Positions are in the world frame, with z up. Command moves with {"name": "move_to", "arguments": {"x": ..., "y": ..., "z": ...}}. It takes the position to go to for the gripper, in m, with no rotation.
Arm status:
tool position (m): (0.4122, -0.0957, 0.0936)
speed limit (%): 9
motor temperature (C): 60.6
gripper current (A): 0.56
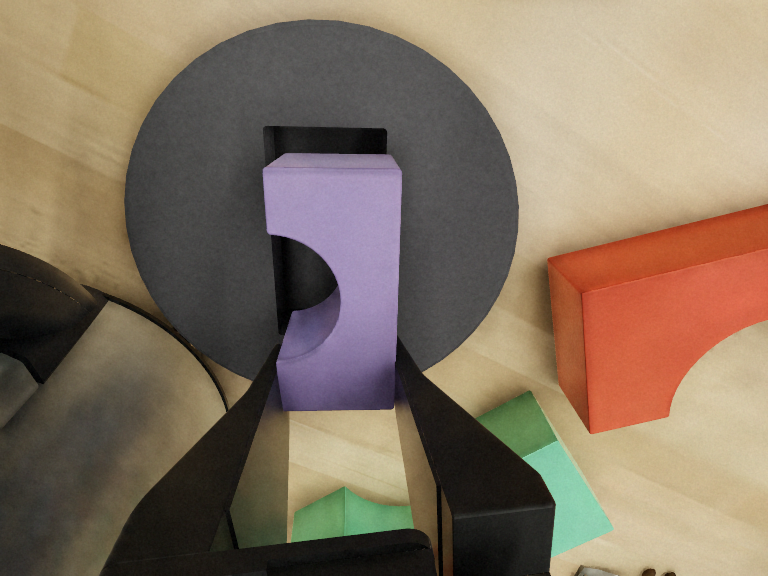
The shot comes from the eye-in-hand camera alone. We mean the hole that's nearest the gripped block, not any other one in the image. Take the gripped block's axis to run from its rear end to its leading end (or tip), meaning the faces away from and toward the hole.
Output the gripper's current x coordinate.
0.4122
